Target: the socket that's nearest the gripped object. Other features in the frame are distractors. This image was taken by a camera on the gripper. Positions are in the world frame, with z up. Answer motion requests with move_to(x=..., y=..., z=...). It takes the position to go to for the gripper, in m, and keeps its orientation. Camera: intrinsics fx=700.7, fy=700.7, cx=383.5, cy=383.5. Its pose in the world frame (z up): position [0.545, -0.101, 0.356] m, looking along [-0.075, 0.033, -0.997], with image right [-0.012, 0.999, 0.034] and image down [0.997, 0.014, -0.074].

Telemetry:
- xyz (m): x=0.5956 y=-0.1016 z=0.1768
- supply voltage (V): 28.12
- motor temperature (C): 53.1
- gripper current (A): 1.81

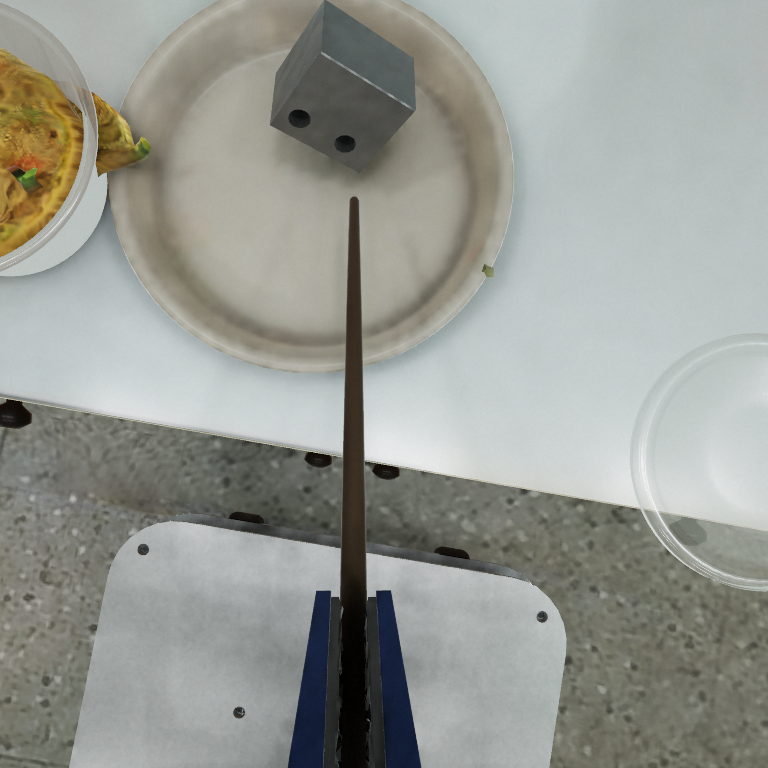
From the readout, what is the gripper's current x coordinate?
0.5956 m

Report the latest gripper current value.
1.81 A

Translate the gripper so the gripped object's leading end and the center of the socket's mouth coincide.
move_to(x=0.5662, y=-0.1062, z=0.1629)

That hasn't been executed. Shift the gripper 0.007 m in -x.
move_to(x=0.5886, y=-0.1016, z=0.1768)
